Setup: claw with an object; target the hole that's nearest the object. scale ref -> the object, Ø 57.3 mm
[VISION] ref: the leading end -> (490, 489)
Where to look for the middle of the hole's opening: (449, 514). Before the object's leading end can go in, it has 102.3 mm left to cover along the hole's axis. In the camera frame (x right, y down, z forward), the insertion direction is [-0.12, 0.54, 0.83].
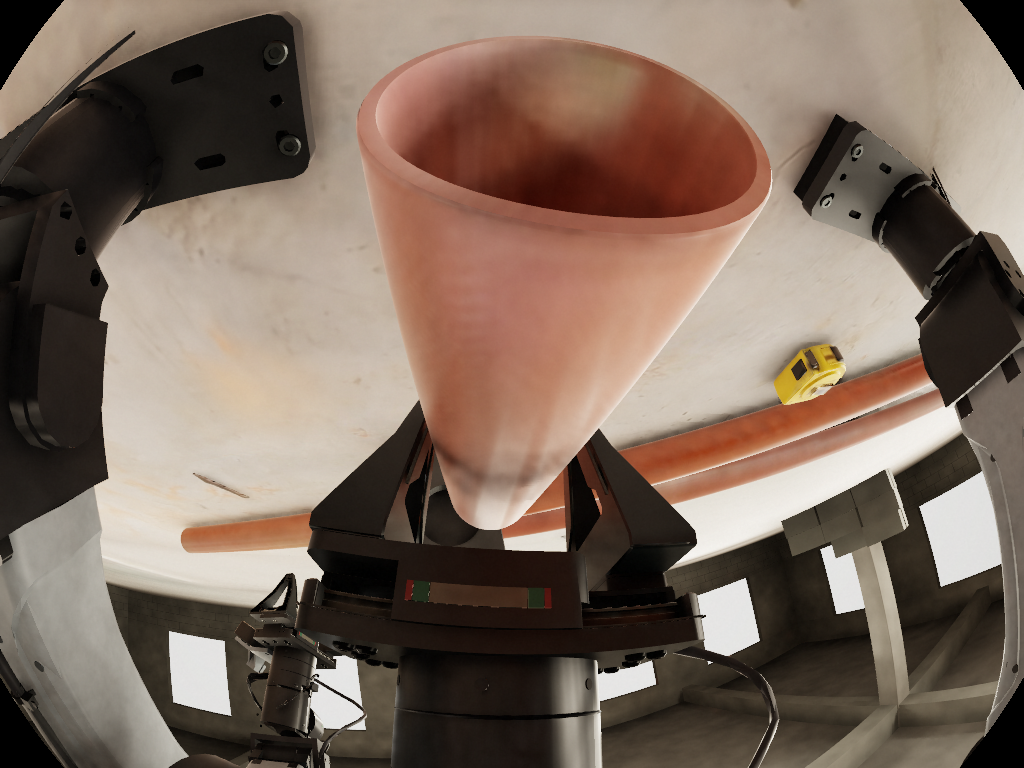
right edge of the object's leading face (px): (530, 491)
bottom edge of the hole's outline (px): (448, 546)
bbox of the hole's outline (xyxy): [417, 484, 481, 546]
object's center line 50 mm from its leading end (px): (493, 474)
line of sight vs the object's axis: 11°
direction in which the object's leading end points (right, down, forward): [-0.09, 0.43, 0.90]
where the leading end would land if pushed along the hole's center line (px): (483, 522)
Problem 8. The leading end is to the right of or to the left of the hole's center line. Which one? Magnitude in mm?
right, 31.5 mm
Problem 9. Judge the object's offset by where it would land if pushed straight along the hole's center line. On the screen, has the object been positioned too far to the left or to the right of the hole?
It has been positioned too far to the right.
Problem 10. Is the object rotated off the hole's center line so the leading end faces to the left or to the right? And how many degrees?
right, 1°
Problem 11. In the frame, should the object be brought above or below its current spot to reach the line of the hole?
Above
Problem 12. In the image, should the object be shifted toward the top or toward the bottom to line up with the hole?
Toward the top
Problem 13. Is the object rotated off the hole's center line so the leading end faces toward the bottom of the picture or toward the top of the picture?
up
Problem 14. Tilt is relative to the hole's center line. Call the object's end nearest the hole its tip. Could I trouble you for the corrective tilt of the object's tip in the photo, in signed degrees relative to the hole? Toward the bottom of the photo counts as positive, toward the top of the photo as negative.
+7°
